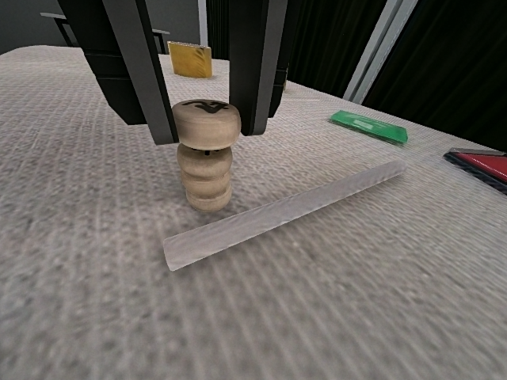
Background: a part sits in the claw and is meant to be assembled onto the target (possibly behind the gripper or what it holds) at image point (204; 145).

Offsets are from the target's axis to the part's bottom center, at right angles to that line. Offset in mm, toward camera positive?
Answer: 5.2 mm
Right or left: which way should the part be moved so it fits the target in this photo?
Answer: left
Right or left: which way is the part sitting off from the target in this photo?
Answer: right
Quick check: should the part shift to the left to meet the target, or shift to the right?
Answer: It should shift to the left.
